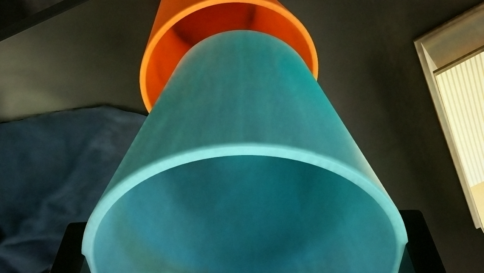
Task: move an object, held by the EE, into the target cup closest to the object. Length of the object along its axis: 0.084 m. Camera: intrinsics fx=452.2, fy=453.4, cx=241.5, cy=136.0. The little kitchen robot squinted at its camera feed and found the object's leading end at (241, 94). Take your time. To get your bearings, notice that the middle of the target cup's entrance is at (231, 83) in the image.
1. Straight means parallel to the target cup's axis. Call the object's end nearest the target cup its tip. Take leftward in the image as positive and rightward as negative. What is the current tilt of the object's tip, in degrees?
-8°
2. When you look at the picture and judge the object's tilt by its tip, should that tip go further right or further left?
The tip should go further left.
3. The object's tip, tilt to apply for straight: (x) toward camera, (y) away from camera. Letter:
x
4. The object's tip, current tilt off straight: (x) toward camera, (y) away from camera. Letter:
y
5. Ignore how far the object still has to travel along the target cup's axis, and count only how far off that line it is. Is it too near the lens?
Yes
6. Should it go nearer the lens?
No
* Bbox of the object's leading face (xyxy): [171, 28, 312, 150]
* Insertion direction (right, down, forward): [-0.16, -0.63, 0.76]
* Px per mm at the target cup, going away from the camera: 1.9
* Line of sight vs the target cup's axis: 34°
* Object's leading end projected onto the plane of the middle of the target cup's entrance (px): (233, 67)
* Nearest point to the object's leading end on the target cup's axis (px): (239, 111)
